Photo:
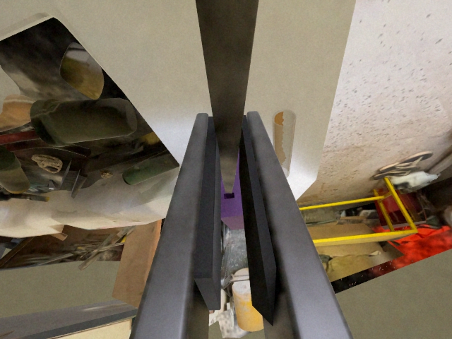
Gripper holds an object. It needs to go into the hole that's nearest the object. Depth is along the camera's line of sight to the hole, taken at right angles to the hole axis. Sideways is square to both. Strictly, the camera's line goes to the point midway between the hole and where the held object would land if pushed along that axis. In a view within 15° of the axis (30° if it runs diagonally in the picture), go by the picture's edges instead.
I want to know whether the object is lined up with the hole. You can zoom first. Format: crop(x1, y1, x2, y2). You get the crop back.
crop(180, 130, 280, 230)
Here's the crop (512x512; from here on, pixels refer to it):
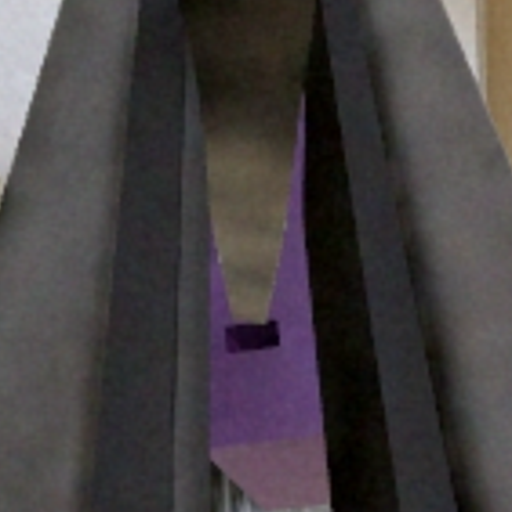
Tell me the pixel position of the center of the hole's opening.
(252, 336)
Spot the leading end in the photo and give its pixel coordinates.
(249, 314)
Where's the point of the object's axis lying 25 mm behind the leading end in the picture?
(250, 286)
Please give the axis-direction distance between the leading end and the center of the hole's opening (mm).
10.8
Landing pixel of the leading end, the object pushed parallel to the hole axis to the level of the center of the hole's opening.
(262, 336)
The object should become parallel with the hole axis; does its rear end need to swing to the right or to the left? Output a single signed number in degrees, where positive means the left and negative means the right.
5
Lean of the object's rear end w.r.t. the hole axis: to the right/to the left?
right
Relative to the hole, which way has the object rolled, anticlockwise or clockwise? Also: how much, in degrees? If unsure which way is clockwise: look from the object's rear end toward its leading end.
14° clockwise
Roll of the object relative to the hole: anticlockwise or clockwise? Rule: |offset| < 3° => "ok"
clockwise
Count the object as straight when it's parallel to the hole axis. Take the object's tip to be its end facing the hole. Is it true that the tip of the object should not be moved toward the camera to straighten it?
No
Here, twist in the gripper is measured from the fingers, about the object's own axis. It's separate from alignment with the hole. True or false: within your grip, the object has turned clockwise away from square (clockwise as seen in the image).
True
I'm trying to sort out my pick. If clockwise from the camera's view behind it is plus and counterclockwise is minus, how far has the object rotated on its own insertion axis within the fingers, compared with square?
11°
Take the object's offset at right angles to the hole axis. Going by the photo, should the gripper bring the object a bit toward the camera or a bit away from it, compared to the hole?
A bit away from the camera, 1.2 mm.
